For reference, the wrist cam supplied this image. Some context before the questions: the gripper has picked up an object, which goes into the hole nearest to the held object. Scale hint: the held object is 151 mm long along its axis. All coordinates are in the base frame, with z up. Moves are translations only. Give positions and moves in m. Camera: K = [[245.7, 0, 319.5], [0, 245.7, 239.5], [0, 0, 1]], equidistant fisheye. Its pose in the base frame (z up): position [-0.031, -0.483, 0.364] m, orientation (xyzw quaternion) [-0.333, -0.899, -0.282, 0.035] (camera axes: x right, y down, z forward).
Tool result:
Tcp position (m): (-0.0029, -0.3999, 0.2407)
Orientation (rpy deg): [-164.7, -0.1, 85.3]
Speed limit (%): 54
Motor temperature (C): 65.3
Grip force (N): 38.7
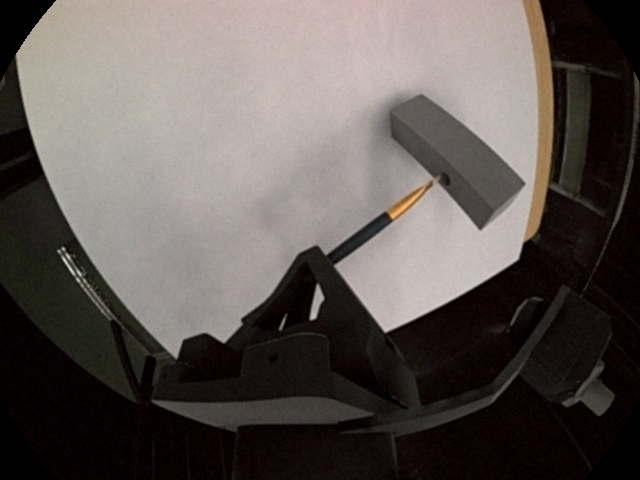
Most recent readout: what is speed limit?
54%
